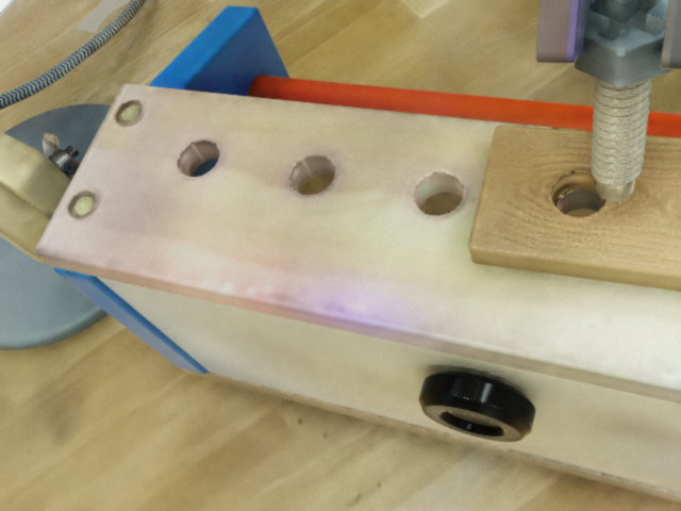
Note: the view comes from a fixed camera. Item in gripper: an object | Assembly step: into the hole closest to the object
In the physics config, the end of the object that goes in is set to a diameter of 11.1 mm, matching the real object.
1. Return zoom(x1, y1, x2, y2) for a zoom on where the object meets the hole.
zoom(451, 0, 681, 230)
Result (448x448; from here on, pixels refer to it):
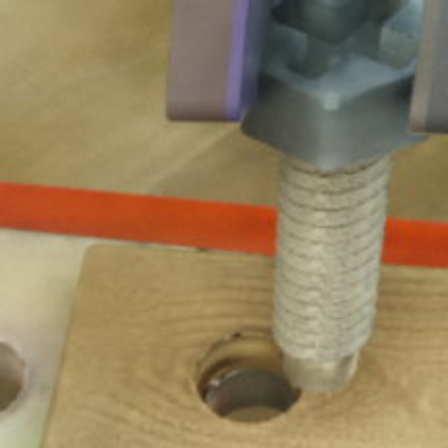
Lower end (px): (319, 369)
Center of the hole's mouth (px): (249, 377)
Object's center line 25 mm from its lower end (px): (329, 223)
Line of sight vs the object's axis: 40.4°
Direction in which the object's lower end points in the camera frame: [0.24, 0.58, 0.78]
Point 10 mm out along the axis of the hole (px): (251, 335)
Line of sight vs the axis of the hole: 31.9°
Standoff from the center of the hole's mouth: 8.3 mm
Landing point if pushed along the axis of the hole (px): (315, 404)
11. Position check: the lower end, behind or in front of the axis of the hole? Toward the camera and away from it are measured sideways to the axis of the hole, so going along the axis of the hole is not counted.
In front
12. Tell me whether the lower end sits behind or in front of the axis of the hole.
In front
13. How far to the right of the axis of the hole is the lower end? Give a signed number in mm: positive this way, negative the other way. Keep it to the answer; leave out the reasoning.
8.4
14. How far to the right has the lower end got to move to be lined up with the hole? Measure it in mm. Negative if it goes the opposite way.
-8.4
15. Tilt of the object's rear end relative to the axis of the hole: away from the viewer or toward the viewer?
Away
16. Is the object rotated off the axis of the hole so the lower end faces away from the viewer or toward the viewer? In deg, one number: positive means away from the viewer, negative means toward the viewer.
-8.2
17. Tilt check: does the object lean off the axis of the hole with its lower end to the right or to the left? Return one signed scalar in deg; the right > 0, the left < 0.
1.1
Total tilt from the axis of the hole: 8.2°
